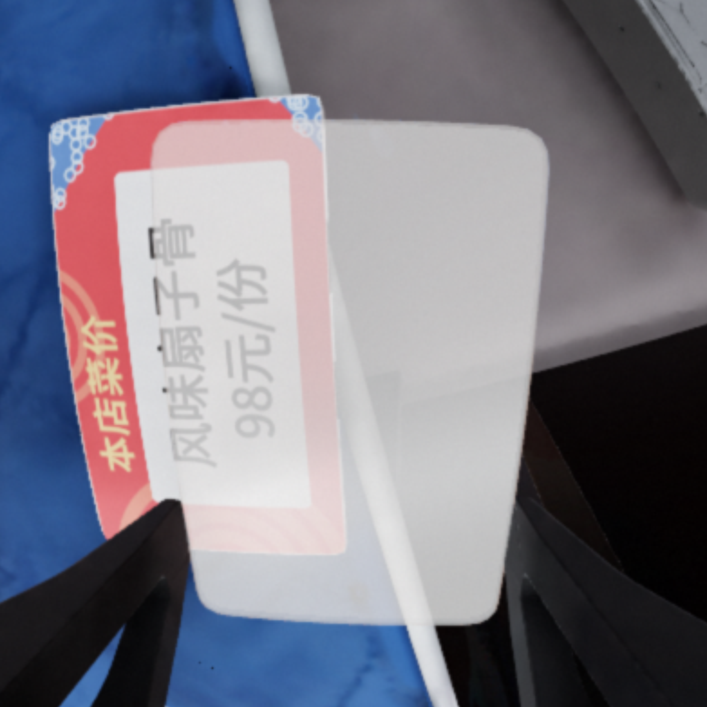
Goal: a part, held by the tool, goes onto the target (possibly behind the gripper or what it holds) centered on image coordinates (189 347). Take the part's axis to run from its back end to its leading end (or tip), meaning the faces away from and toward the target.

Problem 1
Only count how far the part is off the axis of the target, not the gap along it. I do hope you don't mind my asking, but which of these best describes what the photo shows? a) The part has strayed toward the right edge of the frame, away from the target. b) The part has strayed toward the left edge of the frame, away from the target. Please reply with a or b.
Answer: a
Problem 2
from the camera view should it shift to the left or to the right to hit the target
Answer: to the left
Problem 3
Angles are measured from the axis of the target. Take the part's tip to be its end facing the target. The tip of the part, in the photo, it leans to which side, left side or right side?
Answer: left
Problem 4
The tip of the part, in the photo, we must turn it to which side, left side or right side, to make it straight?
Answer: right
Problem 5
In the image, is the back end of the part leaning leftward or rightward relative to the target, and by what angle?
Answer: Rightward, 2°
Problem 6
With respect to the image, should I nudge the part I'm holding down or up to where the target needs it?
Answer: up
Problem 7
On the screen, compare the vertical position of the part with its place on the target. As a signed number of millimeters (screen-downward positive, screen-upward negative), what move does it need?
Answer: -8 mm
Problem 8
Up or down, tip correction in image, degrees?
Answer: Down 6°
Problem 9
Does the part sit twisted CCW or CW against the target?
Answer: It sits twisted 4° CW.
